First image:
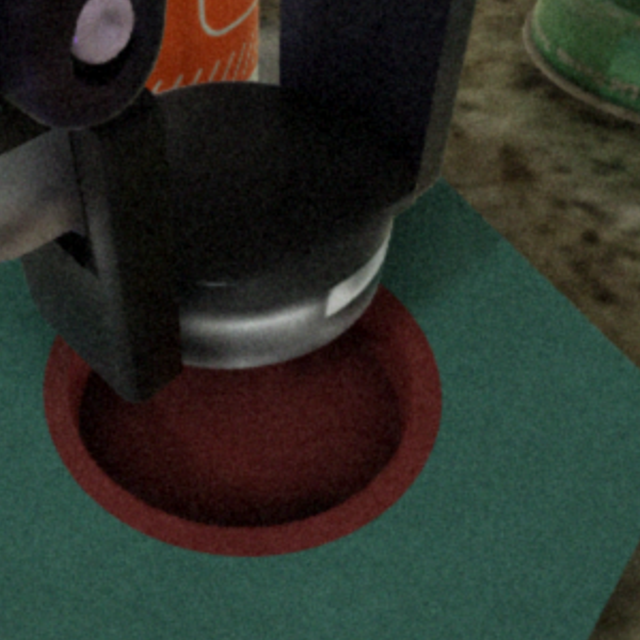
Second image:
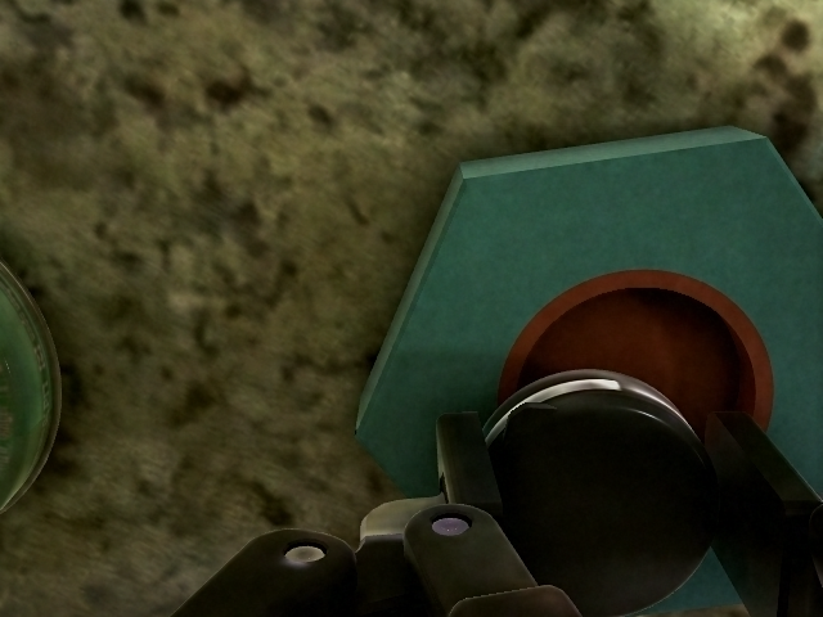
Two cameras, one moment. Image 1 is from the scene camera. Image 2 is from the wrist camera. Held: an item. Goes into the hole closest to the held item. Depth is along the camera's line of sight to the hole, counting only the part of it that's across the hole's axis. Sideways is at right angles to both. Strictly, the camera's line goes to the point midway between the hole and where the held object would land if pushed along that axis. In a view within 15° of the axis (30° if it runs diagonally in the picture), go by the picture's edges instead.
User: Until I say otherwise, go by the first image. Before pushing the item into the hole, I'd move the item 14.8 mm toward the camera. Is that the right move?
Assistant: Yes. It's already straight, so go ahead.
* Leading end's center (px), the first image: (224,250)
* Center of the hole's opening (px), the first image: (233,367)
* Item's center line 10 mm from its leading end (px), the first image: (224,193)
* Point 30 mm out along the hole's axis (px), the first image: (228,181)
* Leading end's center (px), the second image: (583,477)
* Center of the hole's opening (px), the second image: (634,403)
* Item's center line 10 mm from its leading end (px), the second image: (593,502)
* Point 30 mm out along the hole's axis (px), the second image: (677,478)
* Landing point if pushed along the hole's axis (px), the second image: (577,461)
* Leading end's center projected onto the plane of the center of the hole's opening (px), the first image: (225,282)

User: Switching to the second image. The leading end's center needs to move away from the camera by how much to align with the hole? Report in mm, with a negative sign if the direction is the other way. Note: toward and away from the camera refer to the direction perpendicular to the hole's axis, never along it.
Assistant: -6.0

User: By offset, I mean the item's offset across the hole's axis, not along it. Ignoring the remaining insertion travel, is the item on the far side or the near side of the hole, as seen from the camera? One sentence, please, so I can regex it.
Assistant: It is on the far side.
